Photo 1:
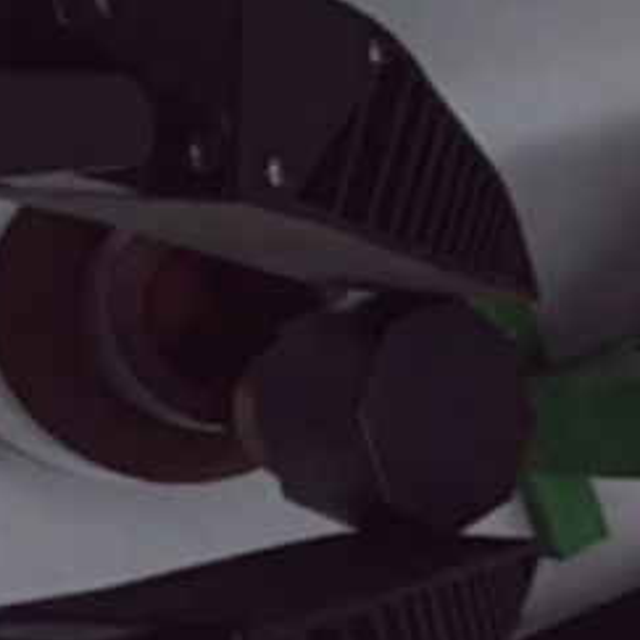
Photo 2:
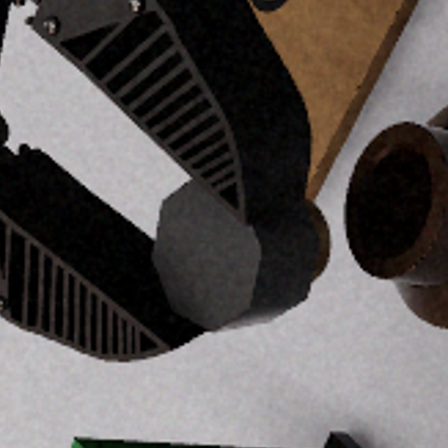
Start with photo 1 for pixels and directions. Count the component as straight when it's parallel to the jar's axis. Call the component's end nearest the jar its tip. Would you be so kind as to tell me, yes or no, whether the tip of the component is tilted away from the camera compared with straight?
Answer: No
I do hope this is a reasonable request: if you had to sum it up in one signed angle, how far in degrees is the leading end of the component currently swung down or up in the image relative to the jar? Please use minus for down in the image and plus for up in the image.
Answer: +3°
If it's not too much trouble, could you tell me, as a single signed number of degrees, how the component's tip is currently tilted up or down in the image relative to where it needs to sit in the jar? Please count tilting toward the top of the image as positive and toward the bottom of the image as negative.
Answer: +3°
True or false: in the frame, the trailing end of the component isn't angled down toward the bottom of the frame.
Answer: False
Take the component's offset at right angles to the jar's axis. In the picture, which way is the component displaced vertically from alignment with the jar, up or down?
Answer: Down
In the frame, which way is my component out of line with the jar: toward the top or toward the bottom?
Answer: bottom
